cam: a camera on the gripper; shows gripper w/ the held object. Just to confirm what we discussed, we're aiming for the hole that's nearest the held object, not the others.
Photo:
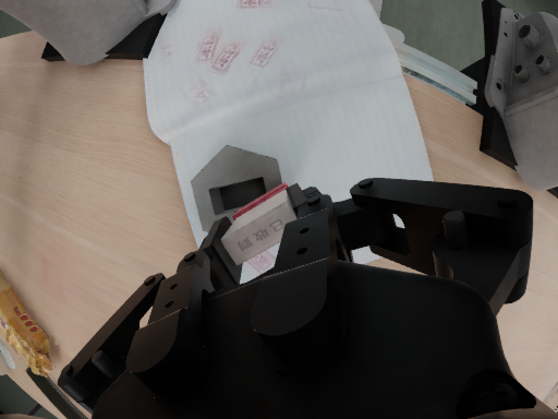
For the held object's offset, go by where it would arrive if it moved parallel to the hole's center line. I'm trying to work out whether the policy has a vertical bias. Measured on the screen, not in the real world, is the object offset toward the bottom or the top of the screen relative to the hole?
Bottom
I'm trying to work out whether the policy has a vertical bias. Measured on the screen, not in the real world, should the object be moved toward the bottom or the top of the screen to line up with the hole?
Top
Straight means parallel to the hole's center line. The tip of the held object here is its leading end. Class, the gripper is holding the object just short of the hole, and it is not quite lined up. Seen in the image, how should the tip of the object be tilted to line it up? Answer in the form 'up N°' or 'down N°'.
down 4°
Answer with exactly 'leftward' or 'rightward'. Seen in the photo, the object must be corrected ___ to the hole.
leftward
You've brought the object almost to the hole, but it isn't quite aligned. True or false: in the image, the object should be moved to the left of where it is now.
True
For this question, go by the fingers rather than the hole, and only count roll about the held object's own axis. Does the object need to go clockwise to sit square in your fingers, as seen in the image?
Yes
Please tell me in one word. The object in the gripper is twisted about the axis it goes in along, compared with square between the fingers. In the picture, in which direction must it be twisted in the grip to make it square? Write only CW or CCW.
CW
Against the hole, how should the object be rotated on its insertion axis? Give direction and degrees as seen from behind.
Clockwise 18°
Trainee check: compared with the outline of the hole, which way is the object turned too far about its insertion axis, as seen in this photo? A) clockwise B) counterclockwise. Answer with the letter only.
B
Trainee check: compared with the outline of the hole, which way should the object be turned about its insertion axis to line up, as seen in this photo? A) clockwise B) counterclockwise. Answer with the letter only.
A
